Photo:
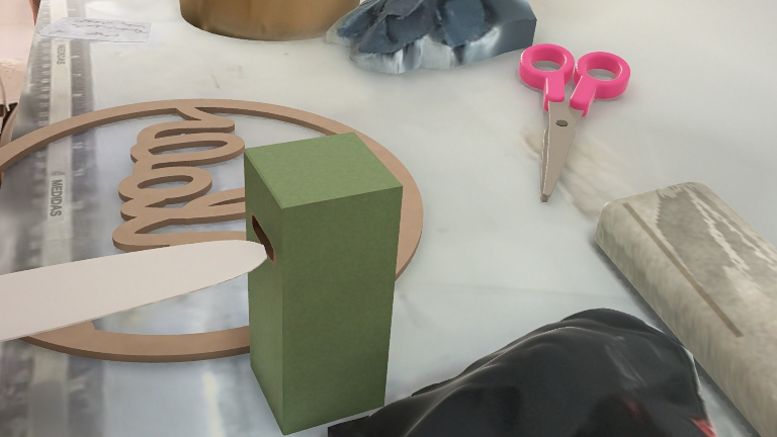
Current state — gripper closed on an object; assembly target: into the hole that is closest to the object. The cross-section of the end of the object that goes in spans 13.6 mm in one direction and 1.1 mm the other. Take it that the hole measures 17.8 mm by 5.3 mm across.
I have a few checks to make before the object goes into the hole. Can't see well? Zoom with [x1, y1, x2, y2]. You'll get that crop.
[10, 87, 360, 437]
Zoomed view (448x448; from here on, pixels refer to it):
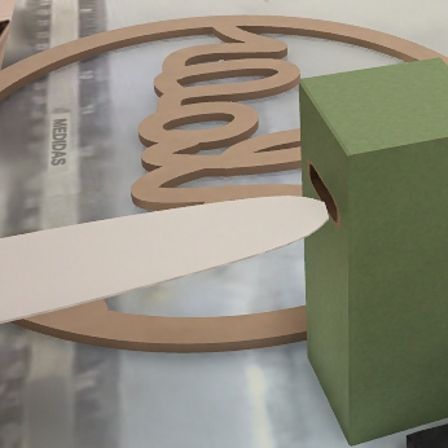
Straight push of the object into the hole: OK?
No. Swing the object's rear end 9° toward the viewer, pivoting on its leading end. Turn it 13° anticlockwise, as seen from its rear end. Shift the object 3.6 mm toward the top of the picture and 11.2 mm away from the viewer. Then push it straight in.
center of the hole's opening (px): (323, 192)
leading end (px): (326, 210)
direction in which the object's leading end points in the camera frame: [0.95, -0.20, 0.25]
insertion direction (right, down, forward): [0.90, -0.18, 0.39]
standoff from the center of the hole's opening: 2.9 mm
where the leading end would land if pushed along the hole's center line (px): (340, 207)
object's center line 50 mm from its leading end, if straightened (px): (51, 267)
